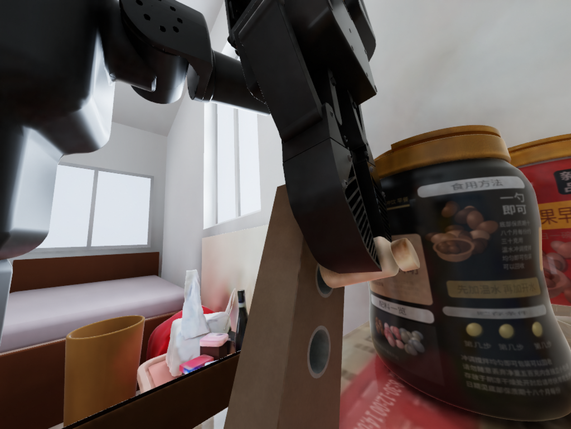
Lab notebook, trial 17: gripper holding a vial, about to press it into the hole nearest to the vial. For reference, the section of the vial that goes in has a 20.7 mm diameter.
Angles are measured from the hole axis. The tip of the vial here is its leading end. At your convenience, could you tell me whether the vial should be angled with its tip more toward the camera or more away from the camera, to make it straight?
Toward
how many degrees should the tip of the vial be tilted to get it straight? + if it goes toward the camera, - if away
+4°
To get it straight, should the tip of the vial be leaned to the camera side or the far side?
Lean it 4° to the camera side.
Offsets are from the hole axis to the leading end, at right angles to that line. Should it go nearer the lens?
No
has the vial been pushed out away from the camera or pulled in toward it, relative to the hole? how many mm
pulled in toward the camera, 7.0 mm
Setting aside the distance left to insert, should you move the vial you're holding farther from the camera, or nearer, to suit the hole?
Farther
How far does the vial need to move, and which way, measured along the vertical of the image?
3.4 mm toward the bottom
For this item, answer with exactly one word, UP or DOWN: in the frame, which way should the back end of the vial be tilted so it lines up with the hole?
DOWN
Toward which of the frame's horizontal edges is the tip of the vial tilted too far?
Toward the bottom edge
